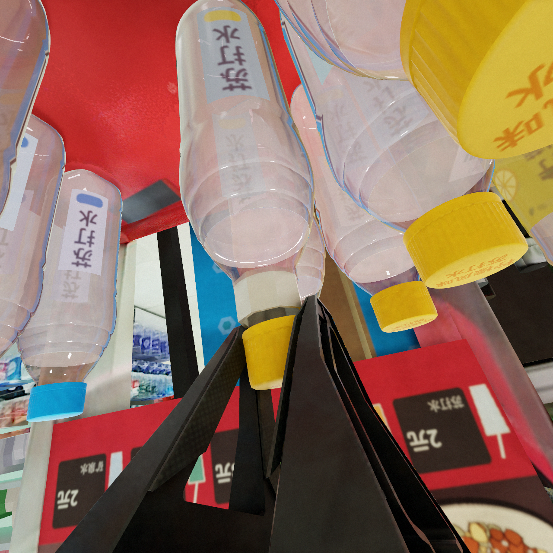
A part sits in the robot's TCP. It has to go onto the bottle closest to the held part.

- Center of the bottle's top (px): [272, 318]
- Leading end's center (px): [283, 329]
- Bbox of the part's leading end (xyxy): [242, 314, 323, 341]
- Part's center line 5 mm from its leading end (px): [285, 342]
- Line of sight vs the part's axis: 75°
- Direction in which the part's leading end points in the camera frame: [-0.18, -0.88, 0.44]
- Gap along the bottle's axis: 4 mm
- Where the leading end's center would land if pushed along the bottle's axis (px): [281, 318]

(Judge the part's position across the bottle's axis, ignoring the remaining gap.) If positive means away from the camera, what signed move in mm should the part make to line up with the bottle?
-2 mm

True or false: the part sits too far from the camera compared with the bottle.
True

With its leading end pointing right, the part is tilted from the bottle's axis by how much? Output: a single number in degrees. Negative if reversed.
0

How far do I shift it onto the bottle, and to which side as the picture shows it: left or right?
3 mm to the left

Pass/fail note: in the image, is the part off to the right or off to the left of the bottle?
Off to the right
